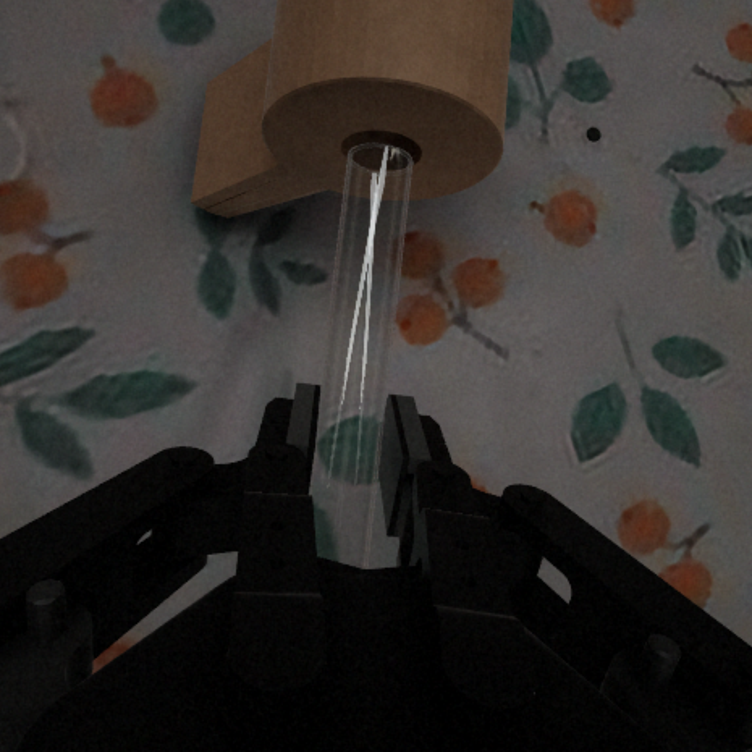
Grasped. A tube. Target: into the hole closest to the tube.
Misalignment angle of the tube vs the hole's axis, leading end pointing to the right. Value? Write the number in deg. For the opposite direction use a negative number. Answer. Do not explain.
+1.1

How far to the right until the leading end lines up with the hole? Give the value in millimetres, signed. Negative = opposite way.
0.0

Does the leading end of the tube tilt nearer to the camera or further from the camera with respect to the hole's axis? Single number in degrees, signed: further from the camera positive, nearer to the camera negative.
-1.4

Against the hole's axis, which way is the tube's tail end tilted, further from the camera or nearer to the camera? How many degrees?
further, 1.4 degrees

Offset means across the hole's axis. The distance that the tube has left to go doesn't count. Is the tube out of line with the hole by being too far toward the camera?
No

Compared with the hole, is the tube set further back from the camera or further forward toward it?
Further back
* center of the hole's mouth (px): [381, 151]
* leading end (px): [380, 158]
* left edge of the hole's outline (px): [340, 147]
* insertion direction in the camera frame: [0.09, -0.99, 0.13]
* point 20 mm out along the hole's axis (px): [375, 216]
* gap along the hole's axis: 1.2 mm
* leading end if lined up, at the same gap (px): [380, 155]
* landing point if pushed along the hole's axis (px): [380, 154]
